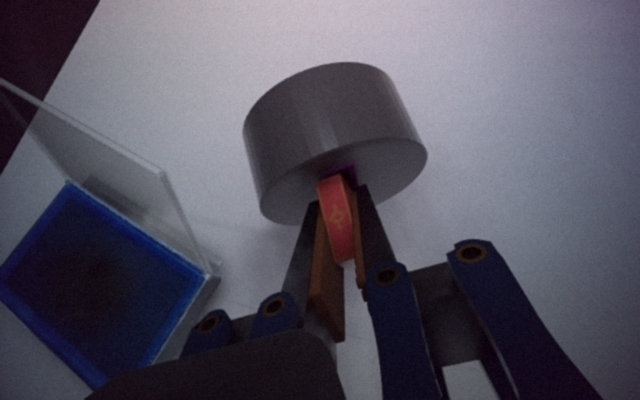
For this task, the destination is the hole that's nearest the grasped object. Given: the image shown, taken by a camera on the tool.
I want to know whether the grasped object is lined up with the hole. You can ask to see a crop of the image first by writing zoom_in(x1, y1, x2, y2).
zoom_in(300, 130, 420, 250)
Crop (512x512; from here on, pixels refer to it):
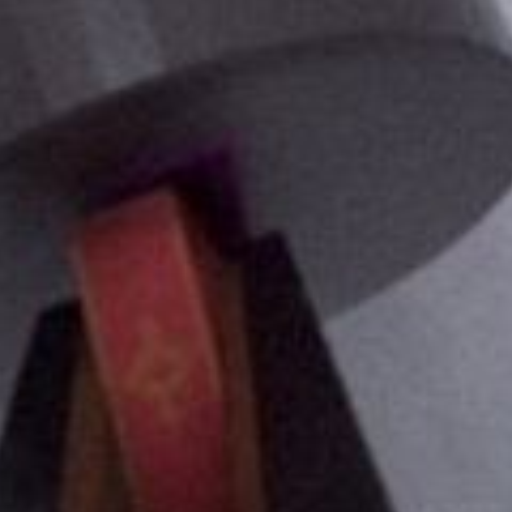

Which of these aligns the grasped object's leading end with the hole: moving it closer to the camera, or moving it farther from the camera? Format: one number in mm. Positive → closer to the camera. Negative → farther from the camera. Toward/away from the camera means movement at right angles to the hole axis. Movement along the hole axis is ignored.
-4

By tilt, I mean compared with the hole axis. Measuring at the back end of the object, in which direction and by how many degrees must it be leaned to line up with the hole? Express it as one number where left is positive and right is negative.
-4°

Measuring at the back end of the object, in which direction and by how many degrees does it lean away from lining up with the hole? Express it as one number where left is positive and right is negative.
+4°

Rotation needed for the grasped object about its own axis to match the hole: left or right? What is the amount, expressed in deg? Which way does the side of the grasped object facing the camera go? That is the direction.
8° right

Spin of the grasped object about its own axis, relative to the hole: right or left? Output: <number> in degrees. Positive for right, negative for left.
-8

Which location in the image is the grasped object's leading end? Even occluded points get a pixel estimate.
[179, 281]

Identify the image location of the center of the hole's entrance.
[192, 259]

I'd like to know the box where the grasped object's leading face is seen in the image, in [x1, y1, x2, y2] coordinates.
[61, 184, 270, 354]

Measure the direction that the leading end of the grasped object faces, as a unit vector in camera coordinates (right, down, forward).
[-0.22, -0.90, 0.38]

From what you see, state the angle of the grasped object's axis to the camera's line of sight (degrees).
68

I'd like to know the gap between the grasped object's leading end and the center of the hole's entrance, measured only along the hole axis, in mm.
3

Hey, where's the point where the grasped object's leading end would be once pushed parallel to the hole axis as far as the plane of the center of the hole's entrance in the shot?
[169, 252]
